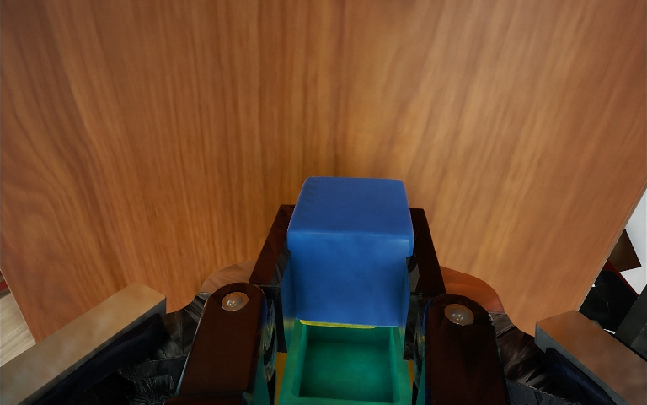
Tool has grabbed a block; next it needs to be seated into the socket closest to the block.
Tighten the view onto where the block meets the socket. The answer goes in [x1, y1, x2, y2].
[230, 115, 520, 405]
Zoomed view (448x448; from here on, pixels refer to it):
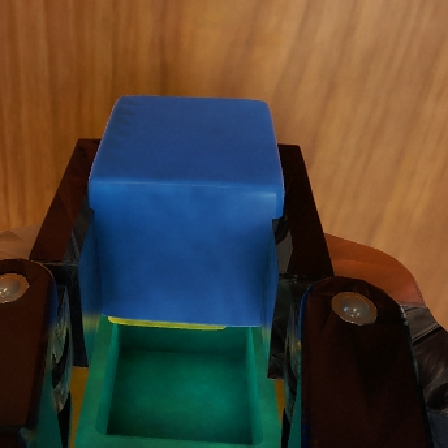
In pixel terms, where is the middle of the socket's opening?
[180, 366]
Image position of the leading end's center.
[184, 265]
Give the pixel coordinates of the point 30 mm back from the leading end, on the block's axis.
[187, 134]
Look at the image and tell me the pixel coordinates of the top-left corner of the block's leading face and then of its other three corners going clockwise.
[121, 213], [255, 220], [266, 333], [96, 320]
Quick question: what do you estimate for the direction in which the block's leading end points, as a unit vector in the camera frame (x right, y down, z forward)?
[0.02, 0.87, 0.50]
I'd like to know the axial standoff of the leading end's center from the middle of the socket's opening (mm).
33.6 mm
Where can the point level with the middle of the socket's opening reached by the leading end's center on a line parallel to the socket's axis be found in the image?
[181, 377]
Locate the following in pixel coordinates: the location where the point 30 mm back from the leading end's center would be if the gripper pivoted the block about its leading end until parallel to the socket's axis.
[187, 133]
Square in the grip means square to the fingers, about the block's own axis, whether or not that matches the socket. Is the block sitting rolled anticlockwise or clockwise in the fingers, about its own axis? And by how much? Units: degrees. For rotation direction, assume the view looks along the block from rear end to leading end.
Clockwise, 1°
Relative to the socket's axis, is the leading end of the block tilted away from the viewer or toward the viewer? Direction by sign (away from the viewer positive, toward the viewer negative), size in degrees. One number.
+1
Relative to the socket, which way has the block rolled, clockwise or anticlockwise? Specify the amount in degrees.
Clockwise, 1°
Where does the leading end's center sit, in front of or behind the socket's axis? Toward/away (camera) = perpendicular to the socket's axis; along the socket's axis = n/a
In front
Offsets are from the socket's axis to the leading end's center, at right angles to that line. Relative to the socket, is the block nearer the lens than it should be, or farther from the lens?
Nearer
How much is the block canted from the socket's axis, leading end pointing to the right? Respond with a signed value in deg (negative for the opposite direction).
0
